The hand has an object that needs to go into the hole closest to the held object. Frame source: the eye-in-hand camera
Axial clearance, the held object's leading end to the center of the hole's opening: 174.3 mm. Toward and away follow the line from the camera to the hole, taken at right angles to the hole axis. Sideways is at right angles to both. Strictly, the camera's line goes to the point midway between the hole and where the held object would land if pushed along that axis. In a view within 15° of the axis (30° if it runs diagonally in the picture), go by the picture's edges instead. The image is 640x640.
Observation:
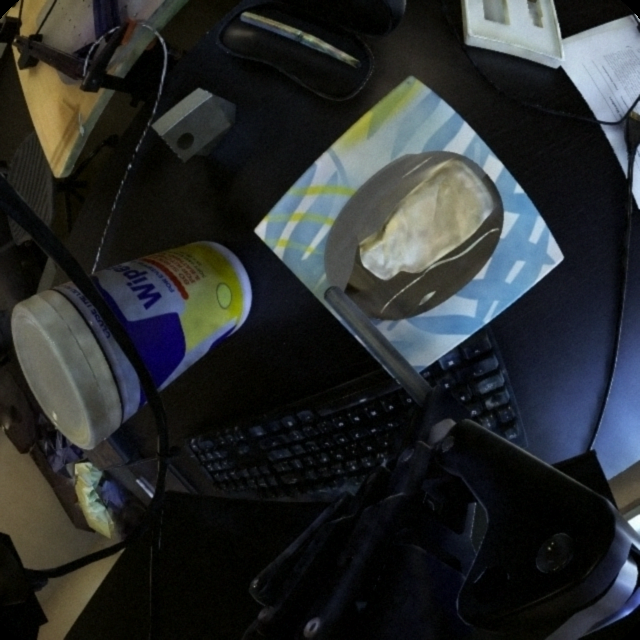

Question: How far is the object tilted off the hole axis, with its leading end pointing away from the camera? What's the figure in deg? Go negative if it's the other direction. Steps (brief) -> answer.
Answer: If it were straight, the object would be seen about 70° from end-on
It's seen about 68° from end-on
Its back end leans 70 - 68 = 2° closer to the camera, so its leading end points farther from the camera
So: 2

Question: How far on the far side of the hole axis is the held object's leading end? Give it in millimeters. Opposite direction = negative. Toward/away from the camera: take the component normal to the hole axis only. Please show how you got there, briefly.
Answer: Leading end at (328, 290), hole at (185, 141)
Gap along the axis ≈ 174.3 mm
Pushed straight in, it lands at (185, 145)
Its miss has a component of 3.2 px farther from the camera
Scale that way ≈ 0.99 px/mm
Offset = 3.2 / 0.99 = 3.2 mm
So: 3.2
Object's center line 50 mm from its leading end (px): (400, 368)
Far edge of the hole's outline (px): (190, 146)
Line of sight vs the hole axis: 31 deg
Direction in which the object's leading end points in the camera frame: [-0.62, -0.71, 0.32]
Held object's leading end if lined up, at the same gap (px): (330, 284)
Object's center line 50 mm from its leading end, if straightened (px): (400, 367)
